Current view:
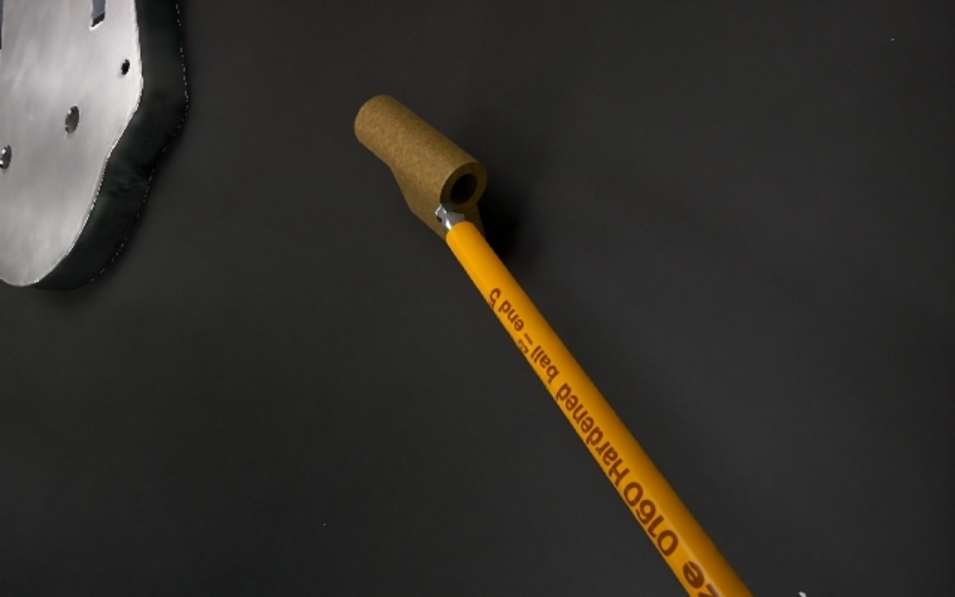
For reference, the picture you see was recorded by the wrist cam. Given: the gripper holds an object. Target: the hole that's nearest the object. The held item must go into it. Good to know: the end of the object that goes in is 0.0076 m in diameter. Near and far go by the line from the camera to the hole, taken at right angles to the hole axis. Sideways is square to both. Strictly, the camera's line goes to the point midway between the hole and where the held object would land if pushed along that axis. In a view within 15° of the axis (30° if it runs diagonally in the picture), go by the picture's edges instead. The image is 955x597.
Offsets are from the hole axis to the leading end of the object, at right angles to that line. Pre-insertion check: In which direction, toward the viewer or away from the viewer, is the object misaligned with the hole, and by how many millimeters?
Toward the viewer, 6 mm
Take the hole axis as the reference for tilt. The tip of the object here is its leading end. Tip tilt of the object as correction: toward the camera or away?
As correction, the tip should be tilted 10.5° toward the camera.
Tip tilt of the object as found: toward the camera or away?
As found, the tip is tilted 10.5° away from the camera.
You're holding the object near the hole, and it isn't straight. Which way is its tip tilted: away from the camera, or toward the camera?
away
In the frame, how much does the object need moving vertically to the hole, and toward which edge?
7 mm, toward the top edge
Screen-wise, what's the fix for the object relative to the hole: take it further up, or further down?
Take it further up on the screen.
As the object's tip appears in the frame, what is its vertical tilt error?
Tip tilted up
